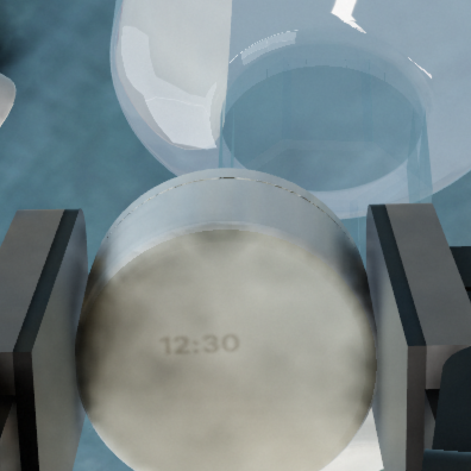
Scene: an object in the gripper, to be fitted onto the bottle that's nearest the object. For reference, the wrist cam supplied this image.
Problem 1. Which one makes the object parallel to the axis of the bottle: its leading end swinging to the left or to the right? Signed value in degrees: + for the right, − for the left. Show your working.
Leading end at (228, 297)
10 mm back along its center line: (227, 337)
If it were straight, that would be at (224, 367)
The difference has a component of 2.1 px to the right
At about 9.32 px/mm, that's 2.1 / 9.32 = 0.2 mm
Its back end leans asin(0.2 / 10) = 1° that way, so its leading end points to the left
Answer: +1
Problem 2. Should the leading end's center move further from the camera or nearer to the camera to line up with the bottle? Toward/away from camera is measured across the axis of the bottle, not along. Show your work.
Leading end at (228, 297), bottle at (323, 218)
Gap along the axis ≈ 9.3 mm
Pushed straight on, it lands at (231, 238)
Its miss has a component of 21.3 px further from the camera
Scale that way ≈ 5.99 px/mm
Offset = 21.3 / 5.99 = 3.6 mm
Answer: nearer
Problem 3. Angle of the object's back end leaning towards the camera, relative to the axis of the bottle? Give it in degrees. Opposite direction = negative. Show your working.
If it were straight, the object would be seen about 48° from end-on
It's seen about 25° from end-on
Its back end leans 48 - 25 = 23° nearer to the camera, so its leading end points further from the camera
Answer: +23
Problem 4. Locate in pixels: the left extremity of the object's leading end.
(89, 295)
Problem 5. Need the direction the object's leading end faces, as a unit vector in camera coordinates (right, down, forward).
[0.00, -0.30, 0.95]
